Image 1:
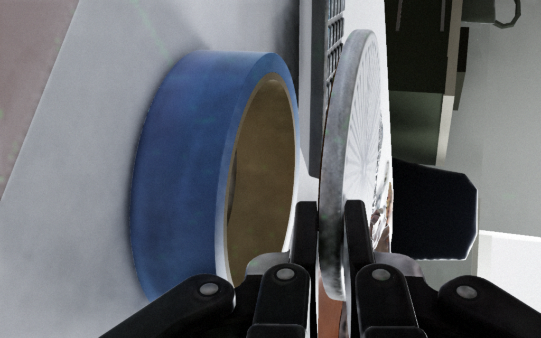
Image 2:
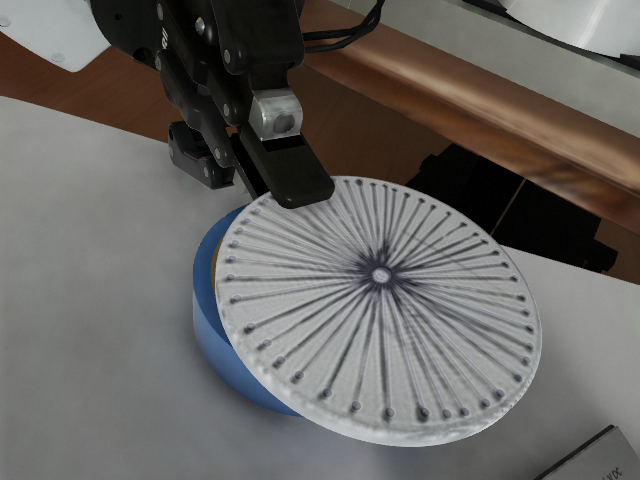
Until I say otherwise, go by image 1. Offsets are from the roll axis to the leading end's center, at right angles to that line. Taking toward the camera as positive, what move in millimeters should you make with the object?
26.5 mm

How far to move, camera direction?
26.5 mm toward the camera.

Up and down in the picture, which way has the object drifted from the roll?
Up

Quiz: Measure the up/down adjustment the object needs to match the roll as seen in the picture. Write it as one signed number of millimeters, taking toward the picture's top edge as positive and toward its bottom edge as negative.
-12.5 mm

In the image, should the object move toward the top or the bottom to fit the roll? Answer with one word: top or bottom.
bottom
